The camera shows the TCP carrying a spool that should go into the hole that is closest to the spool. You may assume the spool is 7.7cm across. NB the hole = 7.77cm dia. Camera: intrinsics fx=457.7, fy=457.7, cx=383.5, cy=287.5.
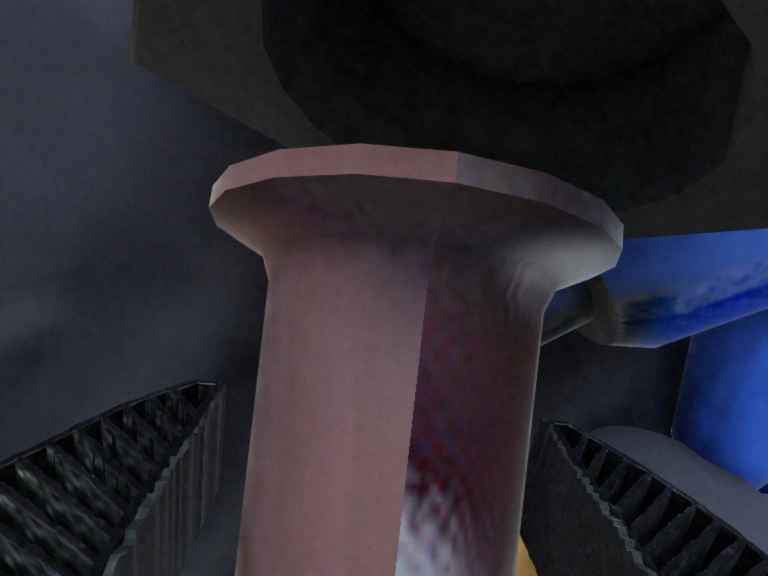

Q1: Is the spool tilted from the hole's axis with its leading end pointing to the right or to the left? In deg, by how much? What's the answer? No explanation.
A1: Left, 11°
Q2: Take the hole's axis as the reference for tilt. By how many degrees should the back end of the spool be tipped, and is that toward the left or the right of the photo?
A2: 11°, toward the left.
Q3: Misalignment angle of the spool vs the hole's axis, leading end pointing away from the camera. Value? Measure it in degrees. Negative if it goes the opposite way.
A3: -1
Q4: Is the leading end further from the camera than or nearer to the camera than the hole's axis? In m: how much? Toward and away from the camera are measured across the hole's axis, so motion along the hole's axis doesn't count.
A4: Further, 0.0163 m
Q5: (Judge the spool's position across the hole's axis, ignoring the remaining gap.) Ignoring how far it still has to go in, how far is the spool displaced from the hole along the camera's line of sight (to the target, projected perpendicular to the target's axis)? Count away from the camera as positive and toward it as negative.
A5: +16.3 mm
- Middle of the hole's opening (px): (475, 120)
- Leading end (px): (411, 233)
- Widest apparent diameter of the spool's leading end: 410 px
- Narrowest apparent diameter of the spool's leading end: 122 px
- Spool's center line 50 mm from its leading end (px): (381, 487)
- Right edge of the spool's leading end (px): (600, 256)
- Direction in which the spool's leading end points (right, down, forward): [0.12, -0.98, 0.15]
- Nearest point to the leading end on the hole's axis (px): (444, 215)
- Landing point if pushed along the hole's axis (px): (437, 154)
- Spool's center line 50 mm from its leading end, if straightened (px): (331, 476)
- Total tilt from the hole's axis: 11°
